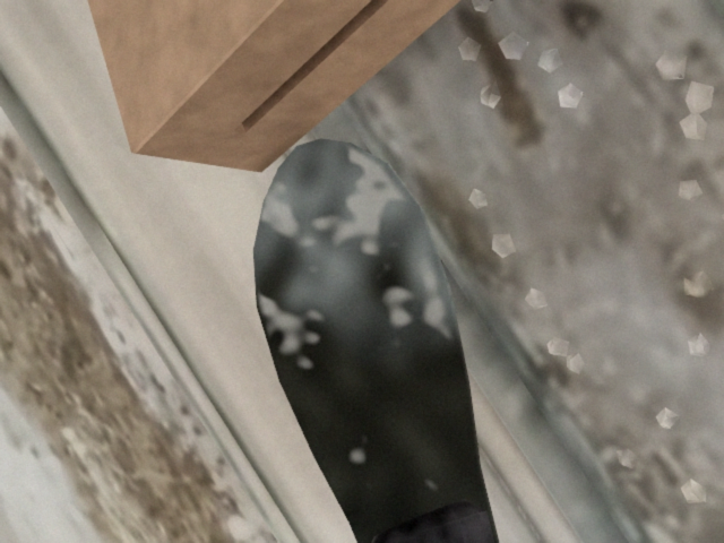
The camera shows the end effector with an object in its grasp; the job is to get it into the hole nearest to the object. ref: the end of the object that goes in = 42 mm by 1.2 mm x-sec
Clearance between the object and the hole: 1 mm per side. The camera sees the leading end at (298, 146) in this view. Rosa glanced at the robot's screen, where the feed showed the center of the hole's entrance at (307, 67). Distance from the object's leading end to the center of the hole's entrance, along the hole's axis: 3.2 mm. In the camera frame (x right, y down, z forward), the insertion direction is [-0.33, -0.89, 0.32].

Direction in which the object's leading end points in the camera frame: [-0.29, -0.87, 0.40]
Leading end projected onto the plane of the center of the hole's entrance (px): (293, 133)
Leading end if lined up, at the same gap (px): (313, 81)
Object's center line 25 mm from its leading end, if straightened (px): (336, 250)
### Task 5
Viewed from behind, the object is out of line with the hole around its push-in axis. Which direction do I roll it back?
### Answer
Counterclockwise
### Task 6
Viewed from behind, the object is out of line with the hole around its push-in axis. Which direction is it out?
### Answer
Clockwise
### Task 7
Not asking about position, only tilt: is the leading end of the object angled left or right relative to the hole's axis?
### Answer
Right
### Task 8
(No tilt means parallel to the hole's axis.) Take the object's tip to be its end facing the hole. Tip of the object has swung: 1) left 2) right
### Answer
2
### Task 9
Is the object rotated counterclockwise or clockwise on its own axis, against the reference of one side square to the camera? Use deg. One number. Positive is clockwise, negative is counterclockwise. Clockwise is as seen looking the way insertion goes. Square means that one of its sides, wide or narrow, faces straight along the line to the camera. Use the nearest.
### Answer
-29
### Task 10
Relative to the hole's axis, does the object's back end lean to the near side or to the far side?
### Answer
Near side
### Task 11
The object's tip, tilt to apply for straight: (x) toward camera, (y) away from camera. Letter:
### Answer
x
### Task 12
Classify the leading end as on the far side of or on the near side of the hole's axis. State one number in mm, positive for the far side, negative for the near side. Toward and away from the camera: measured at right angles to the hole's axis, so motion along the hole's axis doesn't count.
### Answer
21.8
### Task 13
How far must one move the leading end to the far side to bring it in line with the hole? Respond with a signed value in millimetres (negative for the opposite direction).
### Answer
-21.8
